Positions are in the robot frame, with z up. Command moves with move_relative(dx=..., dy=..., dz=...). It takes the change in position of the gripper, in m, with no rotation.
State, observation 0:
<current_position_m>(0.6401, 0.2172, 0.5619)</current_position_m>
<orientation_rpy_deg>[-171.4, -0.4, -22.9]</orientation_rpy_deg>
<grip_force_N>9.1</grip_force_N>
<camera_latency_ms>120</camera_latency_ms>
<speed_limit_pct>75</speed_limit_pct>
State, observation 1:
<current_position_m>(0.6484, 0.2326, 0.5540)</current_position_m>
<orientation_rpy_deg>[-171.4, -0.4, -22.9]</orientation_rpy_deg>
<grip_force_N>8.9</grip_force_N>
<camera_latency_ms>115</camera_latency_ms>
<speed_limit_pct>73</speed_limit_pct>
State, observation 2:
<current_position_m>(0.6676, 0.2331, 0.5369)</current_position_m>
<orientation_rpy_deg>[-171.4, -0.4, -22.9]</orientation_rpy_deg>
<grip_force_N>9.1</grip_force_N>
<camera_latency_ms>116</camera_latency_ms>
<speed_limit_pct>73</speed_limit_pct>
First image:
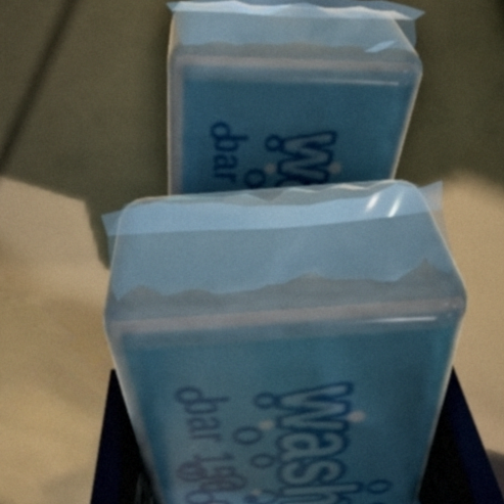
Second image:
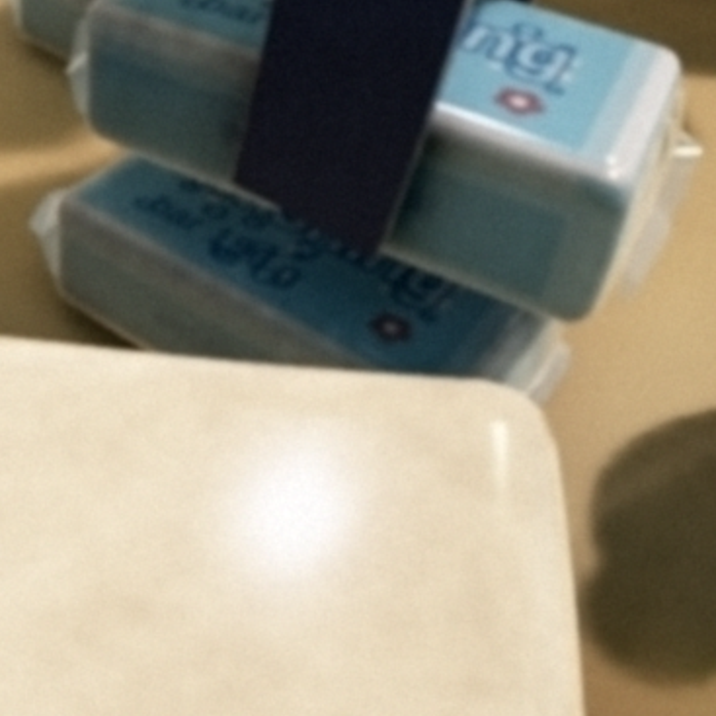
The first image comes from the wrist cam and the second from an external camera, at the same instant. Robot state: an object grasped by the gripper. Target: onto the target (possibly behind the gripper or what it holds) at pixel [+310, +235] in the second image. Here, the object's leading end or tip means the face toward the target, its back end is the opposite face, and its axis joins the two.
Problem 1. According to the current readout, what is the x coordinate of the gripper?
0.6676
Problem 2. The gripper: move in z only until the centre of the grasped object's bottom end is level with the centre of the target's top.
move_relative(dx=0.0000, dy=0.0000, dz=-0.0229)
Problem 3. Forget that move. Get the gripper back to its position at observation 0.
move_relative(dx=-0.0275, dy=-0.0159, dz=0.0250)
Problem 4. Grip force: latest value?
9.1 N
